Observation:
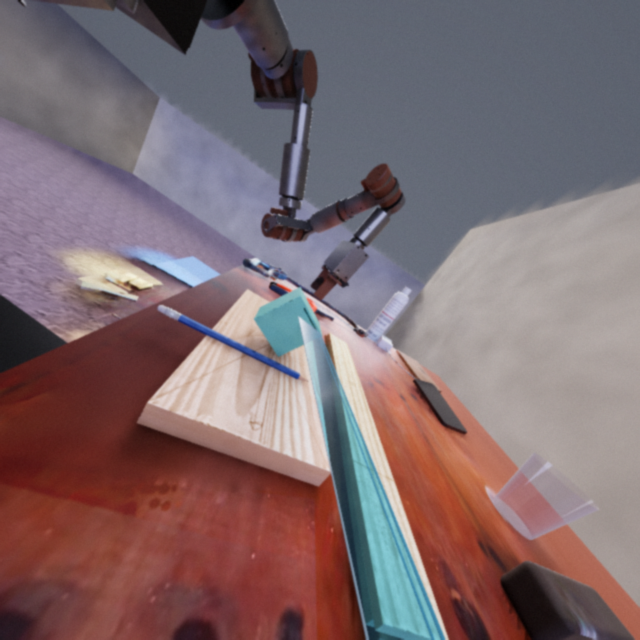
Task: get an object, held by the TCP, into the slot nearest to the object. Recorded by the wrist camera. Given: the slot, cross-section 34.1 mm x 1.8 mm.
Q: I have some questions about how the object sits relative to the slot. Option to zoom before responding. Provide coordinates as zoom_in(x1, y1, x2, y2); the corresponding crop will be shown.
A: zoom_in(240, 290, 350, 400)
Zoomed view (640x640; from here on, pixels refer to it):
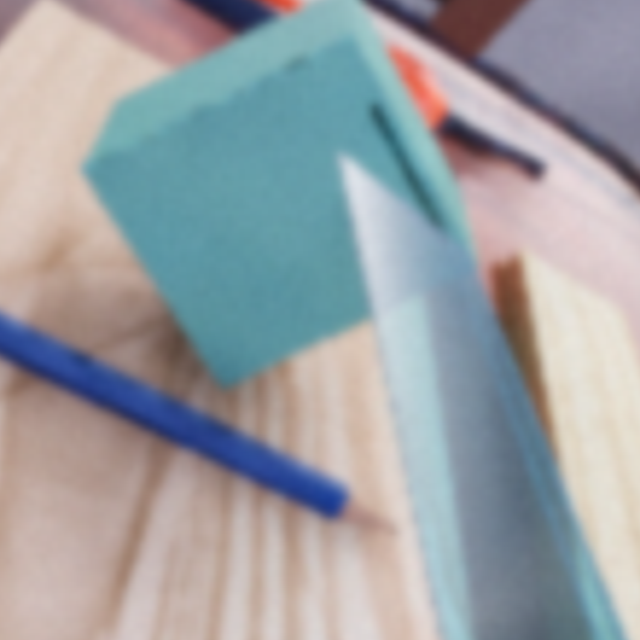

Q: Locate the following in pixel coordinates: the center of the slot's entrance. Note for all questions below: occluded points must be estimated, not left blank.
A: (411, 177)

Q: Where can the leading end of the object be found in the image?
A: (404, 204)

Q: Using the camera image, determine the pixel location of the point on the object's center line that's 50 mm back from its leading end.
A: (441, 321)

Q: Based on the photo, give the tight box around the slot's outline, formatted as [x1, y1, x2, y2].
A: [369, 104, 452, 246]

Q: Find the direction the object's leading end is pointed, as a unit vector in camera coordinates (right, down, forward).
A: [-0.16, -0.34, 0.93]

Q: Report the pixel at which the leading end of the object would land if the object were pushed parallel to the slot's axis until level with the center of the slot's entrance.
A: (400, 177)

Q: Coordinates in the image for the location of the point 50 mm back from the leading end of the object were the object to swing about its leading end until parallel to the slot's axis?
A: (419, 325)

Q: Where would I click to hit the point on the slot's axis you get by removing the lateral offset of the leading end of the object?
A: (416, 204)

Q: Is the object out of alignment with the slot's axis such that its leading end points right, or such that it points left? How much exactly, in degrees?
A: left, 4°

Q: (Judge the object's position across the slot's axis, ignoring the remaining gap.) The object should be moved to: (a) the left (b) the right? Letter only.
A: b

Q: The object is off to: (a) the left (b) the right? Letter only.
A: a

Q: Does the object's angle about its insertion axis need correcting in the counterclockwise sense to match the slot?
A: No.
